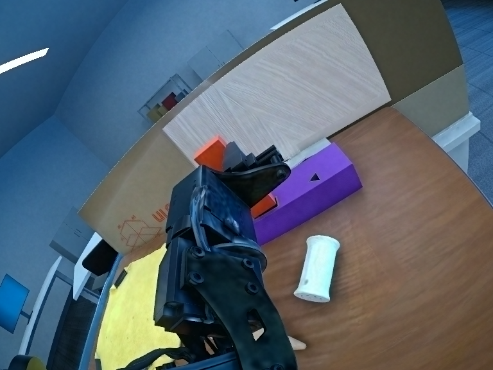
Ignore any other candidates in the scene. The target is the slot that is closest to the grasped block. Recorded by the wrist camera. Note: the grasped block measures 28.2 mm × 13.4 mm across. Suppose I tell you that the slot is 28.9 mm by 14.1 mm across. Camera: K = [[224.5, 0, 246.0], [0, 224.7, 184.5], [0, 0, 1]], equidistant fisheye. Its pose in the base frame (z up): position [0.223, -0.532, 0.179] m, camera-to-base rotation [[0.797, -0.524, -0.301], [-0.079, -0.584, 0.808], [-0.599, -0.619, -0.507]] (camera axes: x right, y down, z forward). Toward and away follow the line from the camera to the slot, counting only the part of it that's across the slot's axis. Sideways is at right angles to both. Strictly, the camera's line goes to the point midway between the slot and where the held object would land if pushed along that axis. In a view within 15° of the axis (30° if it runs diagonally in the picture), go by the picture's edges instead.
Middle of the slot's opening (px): [265, 208]
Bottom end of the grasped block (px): [264, 207]
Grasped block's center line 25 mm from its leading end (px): [249, 192]
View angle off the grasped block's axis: 55 deg
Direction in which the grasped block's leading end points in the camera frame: [0.61, 0.64, 0.47]
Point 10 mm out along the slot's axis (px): [259, 202]
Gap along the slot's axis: 1.8 mm
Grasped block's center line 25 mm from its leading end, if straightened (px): [249, 192]
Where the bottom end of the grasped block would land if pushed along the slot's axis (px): [265, 208]
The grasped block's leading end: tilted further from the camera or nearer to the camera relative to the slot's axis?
Nearer
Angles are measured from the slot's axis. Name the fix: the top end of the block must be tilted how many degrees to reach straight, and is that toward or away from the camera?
3 degrees toward the camera
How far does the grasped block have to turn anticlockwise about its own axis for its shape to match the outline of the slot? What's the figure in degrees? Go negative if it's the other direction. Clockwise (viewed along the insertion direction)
-3
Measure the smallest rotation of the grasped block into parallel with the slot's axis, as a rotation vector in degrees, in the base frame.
[3, 0, 0]
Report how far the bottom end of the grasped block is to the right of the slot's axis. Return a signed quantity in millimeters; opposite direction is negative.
-0.1
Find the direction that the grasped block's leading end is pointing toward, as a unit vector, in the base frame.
[0.00, -0.05, -1.00]
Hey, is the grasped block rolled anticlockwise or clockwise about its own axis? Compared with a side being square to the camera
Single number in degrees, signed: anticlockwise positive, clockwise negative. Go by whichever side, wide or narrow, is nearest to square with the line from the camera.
-18
